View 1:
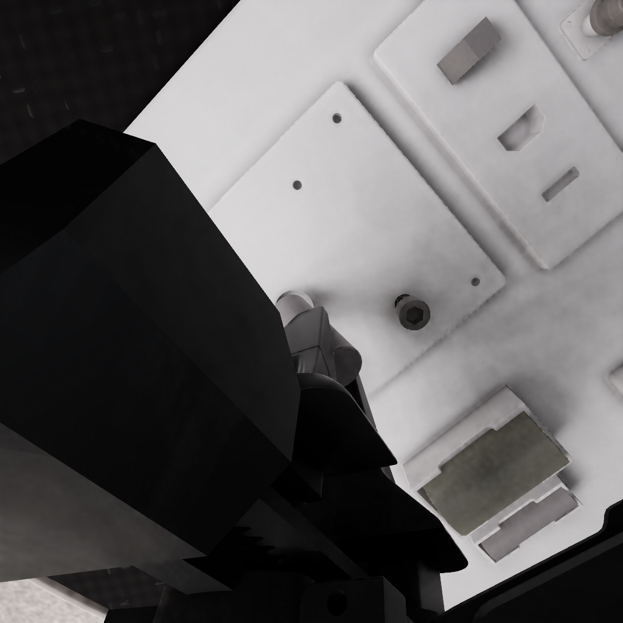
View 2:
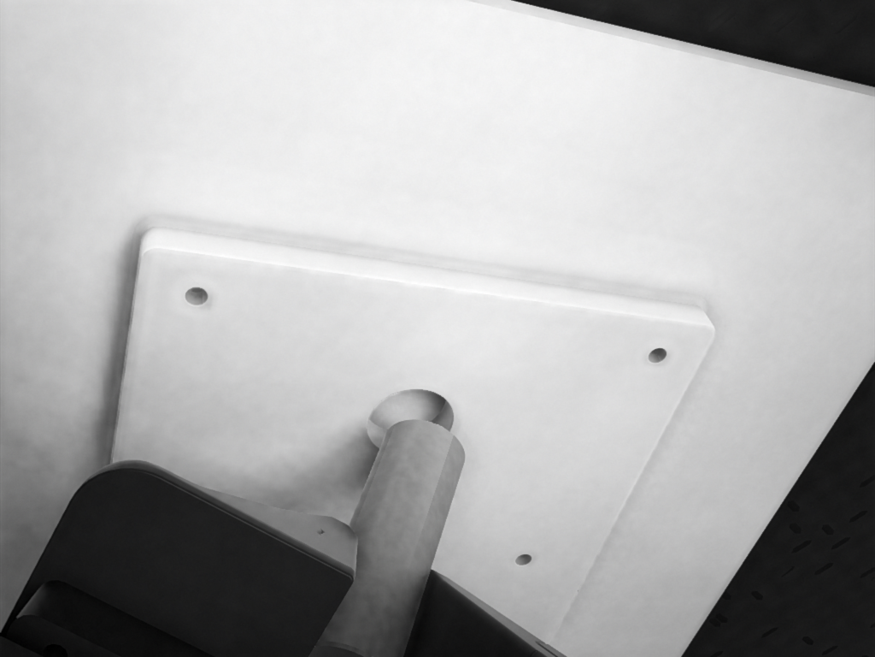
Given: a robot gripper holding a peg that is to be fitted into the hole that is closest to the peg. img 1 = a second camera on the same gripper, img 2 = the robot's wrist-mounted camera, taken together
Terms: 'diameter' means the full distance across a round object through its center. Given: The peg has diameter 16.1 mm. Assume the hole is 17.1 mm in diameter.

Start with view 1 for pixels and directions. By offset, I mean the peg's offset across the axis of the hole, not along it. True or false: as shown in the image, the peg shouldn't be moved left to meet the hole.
True

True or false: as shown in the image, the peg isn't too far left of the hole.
False

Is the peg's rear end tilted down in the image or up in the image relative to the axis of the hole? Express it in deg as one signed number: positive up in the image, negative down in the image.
-9

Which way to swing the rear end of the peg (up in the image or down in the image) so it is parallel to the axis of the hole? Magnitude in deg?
9° up

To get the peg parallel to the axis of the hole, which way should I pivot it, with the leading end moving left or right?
right

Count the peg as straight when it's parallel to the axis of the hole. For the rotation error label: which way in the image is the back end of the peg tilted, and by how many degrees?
Right, 23°

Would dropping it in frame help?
Yes
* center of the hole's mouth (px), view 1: (294, 309)
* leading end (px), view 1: (290, 311)
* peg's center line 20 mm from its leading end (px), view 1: (307, 331)
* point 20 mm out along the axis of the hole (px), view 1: (291, 321)
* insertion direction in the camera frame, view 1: [0.01, -0.25, 0.97]
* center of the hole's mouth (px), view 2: (410, 423)
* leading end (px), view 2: (425, 447)
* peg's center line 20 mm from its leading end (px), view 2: (396, 528)
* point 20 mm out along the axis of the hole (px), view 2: (427, 496)
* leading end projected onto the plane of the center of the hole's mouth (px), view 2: (418, 422)
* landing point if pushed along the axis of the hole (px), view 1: (290, 307)

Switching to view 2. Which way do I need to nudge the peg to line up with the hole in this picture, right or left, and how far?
Left, 1.6 mm
